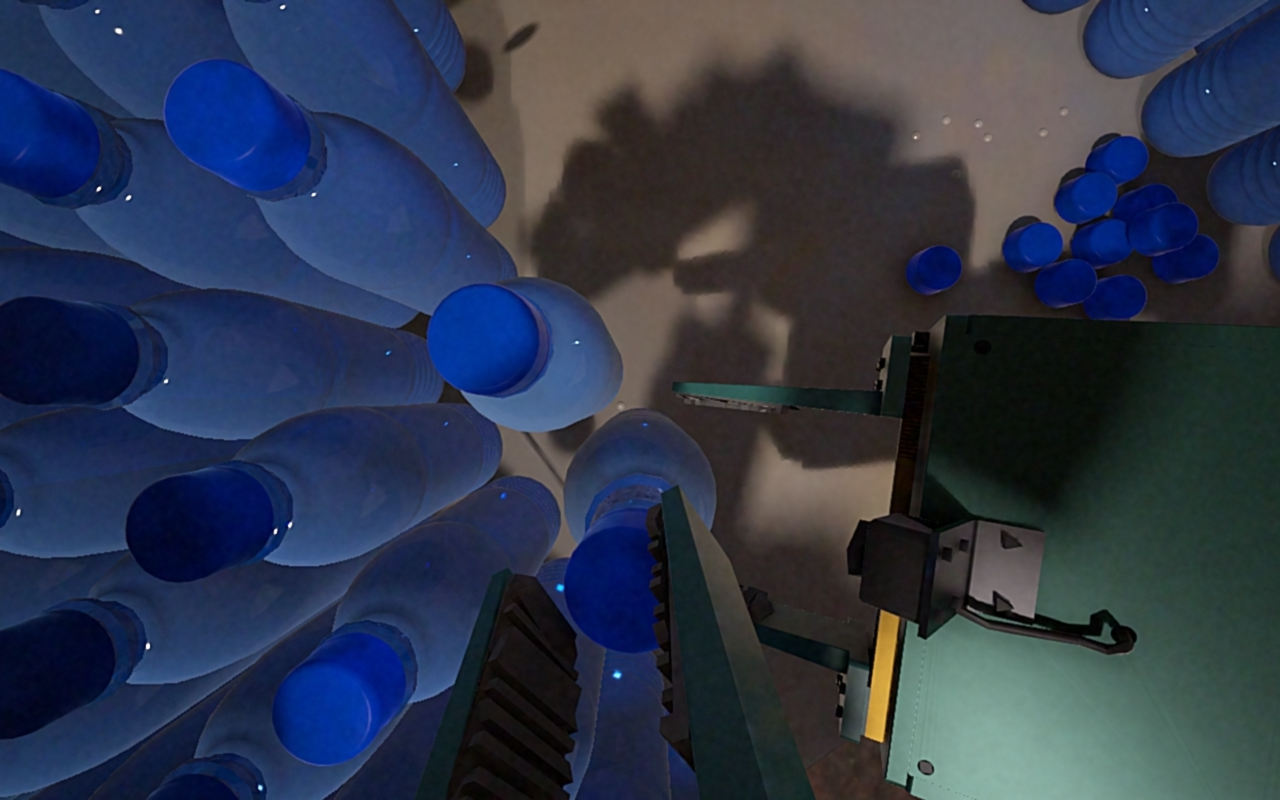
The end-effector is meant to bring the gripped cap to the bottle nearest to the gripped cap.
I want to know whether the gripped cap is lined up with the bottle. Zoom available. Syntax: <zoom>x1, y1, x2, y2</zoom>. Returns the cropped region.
<zoom>530, 440, 760, 670</zoom>
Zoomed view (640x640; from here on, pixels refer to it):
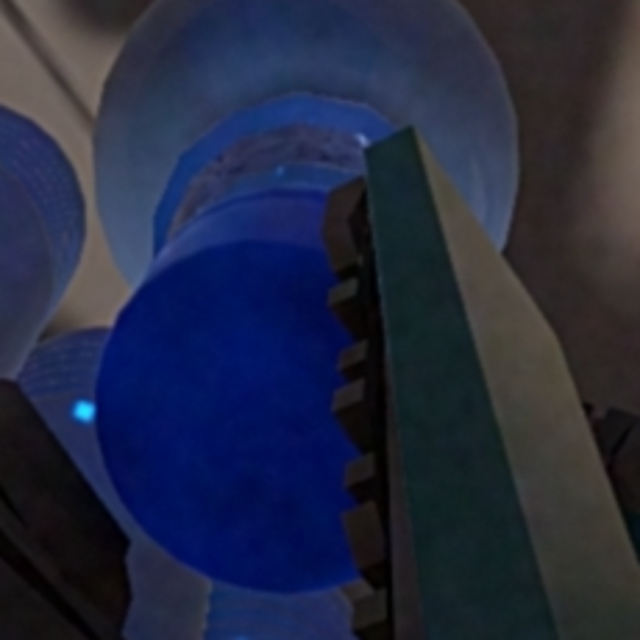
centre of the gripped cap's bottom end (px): (296, 351)
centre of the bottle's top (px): (303, 297)
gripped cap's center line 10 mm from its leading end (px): (273, 406)
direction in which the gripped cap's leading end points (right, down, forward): [0.18, -0.09, 0.98]
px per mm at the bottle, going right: 11.1
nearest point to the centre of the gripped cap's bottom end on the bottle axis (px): (303, 317)
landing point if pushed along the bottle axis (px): (297, 329)
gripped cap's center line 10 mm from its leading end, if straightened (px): (295, 397)

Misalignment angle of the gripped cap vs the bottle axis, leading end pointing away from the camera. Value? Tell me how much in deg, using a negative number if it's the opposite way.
-5

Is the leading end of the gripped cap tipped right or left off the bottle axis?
right

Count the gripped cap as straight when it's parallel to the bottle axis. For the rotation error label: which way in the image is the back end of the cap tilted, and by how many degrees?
Left, 10°

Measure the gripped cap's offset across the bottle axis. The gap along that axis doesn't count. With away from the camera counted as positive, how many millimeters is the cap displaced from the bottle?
2.9 mm

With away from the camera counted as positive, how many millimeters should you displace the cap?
-2.9 mm
